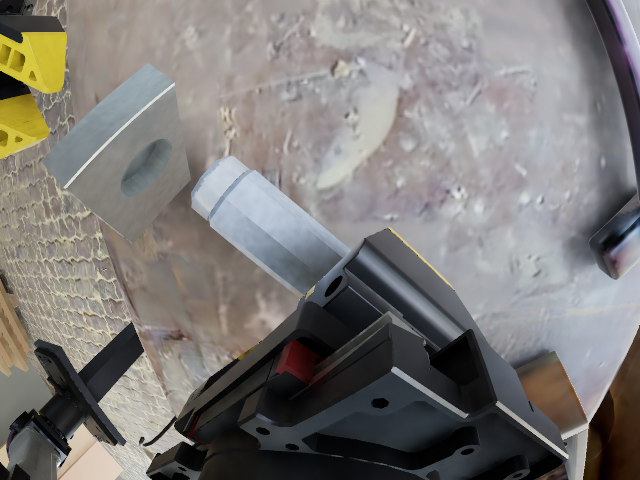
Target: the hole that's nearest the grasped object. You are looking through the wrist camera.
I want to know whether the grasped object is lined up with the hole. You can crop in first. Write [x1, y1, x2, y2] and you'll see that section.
[30, 0, 380, 350]
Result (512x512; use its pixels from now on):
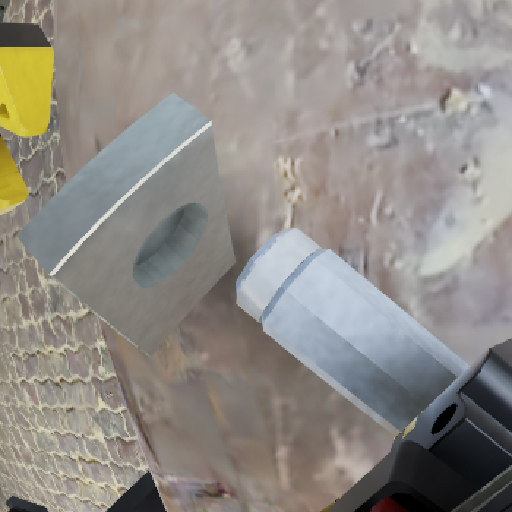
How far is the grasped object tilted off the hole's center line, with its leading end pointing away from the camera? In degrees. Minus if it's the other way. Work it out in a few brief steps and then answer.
If it were straight, the grasped object would be seen about 73° from end-on
It's seen about 77° from end-on
Its rear end leans 77 - 73 = 4° further from the camera, so its leading end points nearer to the camera
Answer: -4
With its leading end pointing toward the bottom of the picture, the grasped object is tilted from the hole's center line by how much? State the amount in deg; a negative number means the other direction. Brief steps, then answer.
Leading end at (260, 260)
50 mm back along its center line: (388, 366)
If it were straight, that would be at (389, 366)
The difference has a component of 0.2 px toward the top of the picture
At about 3.37 px/mm, that's 0.2 / 3.37 = 0.1 mm
Its rear end leans asin(0.1 / 50) = 0° that way
Answer: 0
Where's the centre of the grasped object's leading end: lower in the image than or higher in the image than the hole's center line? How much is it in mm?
Higher, 14.6 mm
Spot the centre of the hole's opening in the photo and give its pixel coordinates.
(171, 246)
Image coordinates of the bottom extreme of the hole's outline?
(139, 287)
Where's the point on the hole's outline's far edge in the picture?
(187, 258)
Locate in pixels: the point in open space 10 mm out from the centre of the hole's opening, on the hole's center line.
(192, 265)
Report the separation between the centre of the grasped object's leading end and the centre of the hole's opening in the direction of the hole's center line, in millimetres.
27.0 mm
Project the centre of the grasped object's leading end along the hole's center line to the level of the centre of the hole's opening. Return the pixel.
(200, 209)
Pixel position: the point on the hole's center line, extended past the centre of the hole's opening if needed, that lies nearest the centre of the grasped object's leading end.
(230, 299)
